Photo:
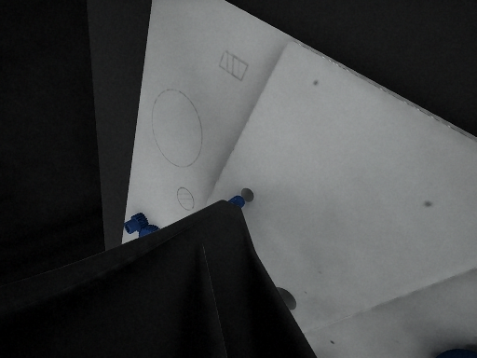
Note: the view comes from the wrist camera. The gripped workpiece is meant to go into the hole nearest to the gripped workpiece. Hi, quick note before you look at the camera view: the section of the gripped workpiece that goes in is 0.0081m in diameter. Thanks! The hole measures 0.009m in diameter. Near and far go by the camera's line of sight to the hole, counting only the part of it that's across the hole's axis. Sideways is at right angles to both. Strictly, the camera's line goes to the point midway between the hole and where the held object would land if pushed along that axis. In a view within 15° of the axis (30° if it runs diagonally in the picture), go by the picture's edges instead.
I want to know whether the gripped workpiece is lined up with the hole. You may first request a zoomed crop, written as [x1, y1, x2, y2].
[200, 150, 300, 250]
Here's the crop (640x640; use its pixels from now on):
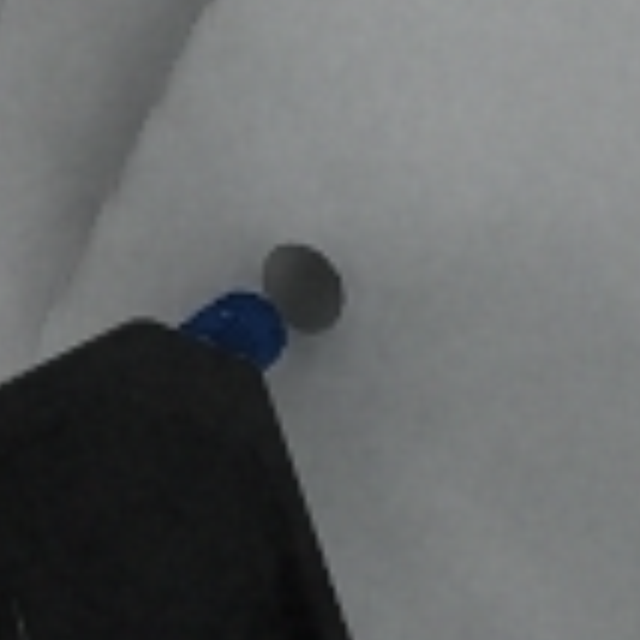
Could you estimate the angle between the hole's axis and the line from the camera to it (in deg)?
39°
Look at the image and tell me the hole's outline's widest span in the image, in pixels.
95 px
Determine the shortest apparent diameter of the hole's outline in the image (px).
73 px
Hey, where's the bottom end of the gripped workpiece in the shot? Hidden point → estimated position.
(247, 329)
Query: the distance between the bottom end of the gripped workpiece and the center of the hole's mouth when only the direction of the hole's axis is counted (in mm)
3 mm
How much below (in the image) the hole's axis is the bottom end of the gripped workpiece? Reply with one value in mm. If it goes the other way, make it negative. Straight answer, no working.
0
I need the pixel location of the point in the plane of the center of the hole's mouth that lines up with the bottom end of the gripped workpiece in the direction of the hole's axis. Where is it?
(261, 319)
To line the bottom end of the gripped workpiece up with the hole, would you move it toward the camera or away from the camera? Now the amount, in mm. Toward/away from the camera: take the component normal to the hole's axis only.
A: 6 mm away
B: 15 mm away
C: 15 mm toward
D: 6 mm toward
D
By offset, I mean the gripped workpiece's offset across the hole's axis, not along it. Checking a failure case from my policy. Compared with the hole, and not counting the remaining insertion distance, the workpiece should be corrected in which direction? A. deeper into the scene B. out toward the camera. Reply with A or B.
B
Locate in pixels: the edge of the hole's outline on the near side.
(332, 266)
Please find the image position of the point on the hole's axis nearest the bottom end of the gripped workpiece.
(286, 299)
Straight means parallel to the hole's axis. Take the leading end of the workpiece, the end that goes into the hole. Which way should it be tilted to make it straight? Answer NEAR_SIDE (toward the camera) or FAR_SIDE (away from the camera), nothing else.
NEAR_SIDE
